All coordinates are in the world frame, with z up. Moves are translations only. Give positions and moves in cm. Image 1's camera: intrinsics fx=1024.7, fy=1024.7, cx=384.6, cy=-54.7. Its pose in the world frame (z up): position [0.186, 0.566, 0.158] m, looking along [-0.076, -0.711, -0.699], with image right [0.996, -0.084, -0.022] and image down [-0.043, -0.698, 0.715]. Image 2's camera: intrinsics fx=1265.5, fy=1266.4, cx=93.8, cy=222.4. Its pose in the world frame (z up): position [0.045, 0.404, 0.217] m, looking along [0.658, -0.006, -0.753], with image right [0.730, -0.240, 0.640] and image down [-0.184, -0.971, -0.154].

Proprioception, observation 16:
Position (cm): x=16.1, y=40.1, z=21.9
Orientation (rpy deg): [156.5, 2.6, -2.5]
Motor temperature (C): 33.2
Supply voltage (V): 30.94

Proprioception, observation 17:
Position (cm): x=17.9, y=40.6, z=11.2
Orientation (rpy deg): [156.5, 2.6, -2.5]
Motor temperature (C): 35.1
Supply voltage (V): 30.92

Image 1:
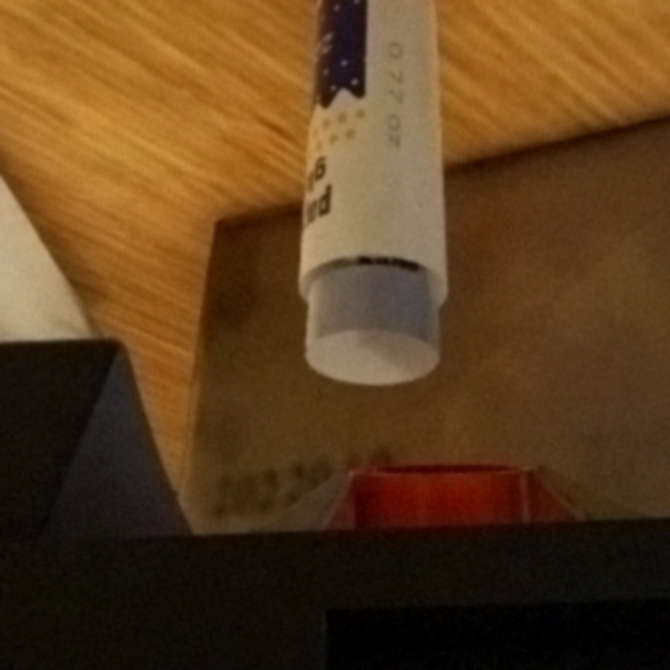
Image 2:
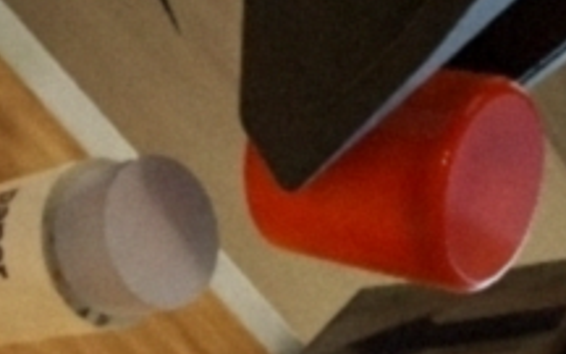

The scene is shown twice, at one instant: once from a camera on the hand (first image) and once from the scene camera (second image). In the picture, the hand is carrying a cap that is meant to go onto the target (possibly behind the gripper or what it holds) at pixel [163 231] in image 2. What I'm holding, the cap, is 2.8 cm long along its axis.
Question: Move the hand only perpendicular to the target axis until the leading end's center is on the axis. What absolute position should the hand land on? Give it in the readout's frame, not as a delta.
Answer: x=16.8, y=40.0, z=11.2

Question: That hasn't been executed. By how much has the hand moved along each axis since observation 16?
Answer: x=1.8, y=0.5, z=-10.7
